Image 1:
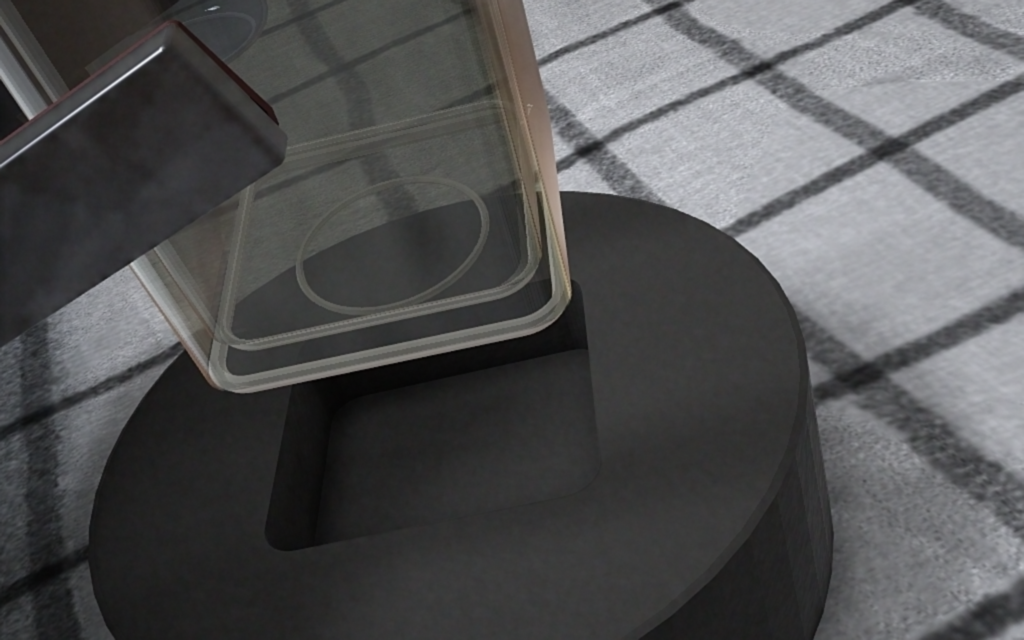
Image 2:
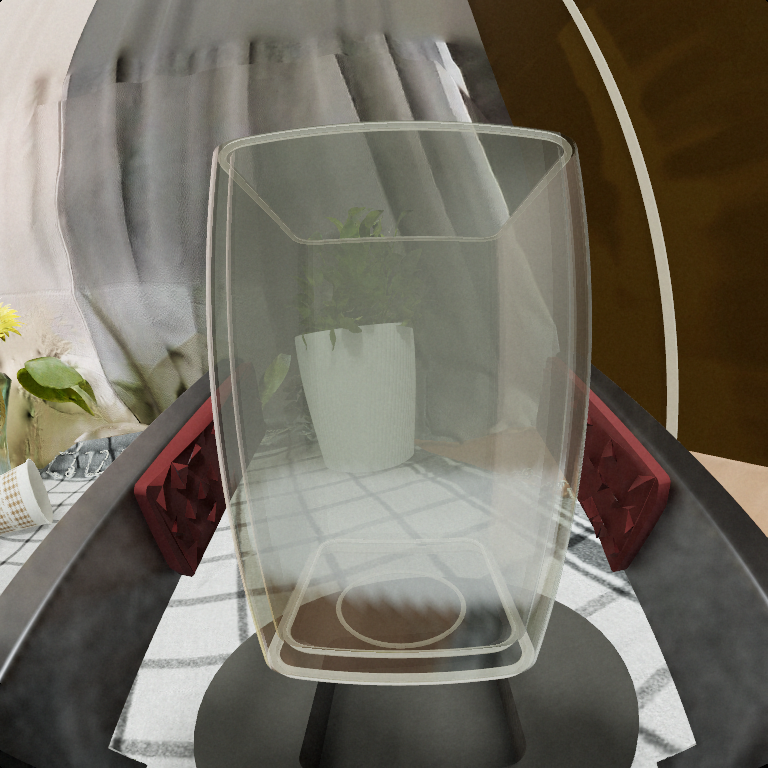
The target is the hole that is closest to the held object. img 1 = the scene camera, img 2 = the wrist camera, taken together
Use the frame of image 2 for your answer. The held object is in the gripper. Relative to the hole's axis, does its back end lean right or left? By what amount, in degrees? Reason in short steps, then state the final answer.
Bottom at [401, 605]
50 mm back along its center line: [400, 401]
If it were straight, that would be at [375, 404]
The difference has a component of 25.0 px right
At about 5.02 px/mm, that's 25.0 / 5.02 = 5.0 mm
Its back end leans asin(5.0 / 50) = 6° that way, so its bottom points left
Answer: 6° right
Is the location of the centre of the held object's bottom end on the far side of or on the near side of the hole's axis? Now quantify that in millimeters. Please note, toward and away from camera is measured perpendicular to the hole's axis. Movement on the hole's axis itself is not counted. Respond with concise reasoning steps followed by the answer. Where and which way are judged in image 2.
Image 2: bottom at [401, 605], hole at [410, 696]
Image 1: bottom at [392, 244], hole at [433, 402]
Let g be the gap along the axis, d the offset away from image 2's camera, and s the offset to the right in image 2
s ≈ 0.7 mm
In image 2 it looks 23.0 mm out along the axis: 0.59 g + 0.81 d = 23.0
In image 1 it looks 24.9 mm out along the axis: 0.77 g - 0.13 d - 0.62 s = 24.9
Solving: g = 33.6 mm, d = 3.9 mm
Answer: 3.9 mm to the far side
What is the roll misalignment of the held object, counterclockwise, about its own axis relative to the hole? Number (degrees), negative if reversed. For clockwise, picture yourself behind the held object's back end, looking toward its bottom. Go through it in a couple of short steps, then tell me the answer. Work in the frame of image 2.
Across its bottom, its midline runs from [292, 600] to [509, 599]
Matched to the hole, that would run from [292, 600] to [509, 599]
So it's rolled about 0°
Answer: 0
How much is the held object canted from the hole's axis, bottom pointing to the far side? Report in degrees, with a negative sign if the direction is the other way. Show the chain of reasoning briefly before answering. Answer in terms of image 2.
If it were straight, the held object would be seen about 50° from end-on
It's seen about 51° from end-on
Its back end leans 51 - 50 = 1° to the far side, so its bottom points to the near side
Answer: -1
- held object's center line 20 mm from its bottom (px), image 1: [350, 142]
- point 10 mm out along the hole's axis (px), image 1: [415, 359]
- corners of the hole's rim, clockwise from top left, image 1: [301, 335], [580, 271], [603, 488], [259, 557]
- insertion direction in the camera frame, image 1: [0.26, 0.75, 0.60]
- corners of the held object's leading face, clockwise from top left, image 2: [314, 550], [487, 548], [541, 675], [259, 676]
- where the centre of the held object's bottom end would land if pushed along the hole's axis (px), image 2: [412, 685]
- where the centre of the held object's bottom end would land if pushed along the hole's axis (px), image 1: [455, 398]
